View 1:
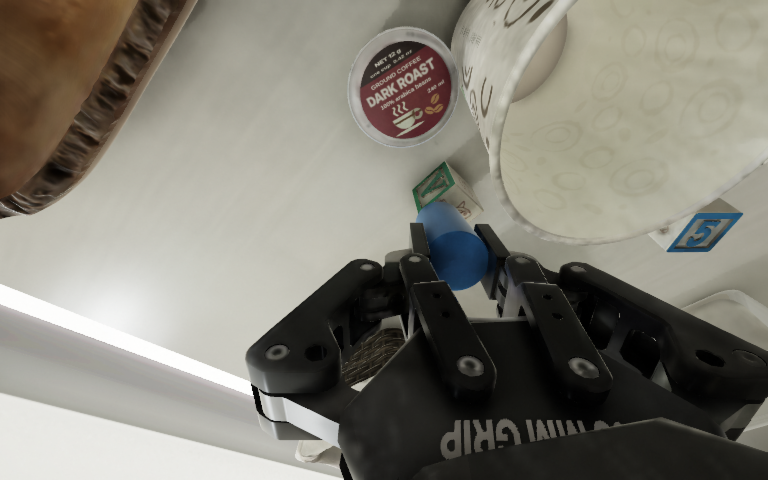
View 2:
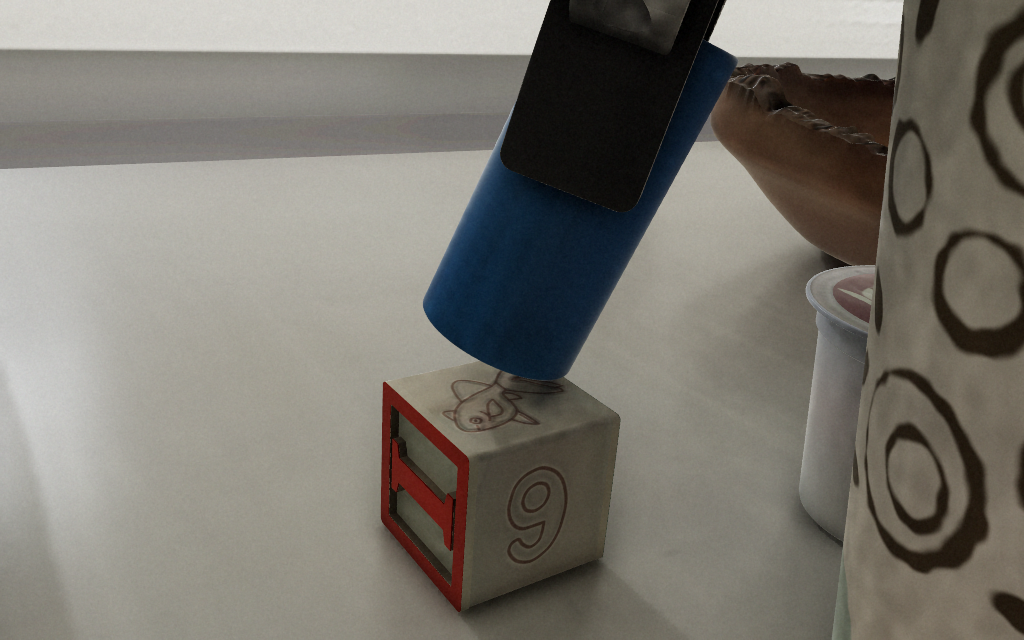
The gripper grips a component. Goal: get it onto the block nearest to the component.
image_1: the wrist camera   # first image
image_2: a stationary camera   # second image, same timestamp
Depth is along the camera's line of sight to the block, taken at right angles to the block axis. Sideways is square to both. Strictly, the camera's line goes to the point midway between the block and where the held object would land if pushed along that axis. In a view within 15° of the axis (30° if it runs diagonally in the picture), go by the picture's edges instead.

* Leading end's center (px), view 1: x=438, y=224
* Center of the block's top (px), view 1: x=451, y=212
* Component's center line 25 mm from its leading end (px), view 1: x=444, y=237
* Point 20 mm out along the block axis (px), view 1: x=459, y=232
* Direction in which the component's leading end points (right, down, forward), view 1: [0.02, -0.32, 0.95]
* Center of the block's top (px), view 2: x=499, y=396
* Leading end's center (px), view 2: x=496, y=335
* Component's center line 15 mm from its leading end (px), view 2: x=533, y=263
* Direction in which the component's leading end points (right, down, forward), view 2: [-0.43, 0.84, 0.34]
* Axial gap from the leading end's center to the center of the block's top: 7 mm
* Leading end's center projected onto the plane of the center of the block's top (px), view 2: x=493, y=371
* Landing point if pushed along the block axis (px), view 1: x=436, y=217
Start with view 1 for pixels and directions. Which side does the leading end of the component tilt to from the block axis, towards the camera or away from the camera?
Away
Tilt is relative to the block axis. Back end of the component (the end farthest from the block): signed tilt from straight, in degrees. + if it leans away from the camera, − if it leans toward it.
-21.4°
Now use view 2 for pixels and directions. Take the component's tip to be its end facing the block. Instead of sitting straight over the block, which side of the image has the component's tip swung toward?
Left
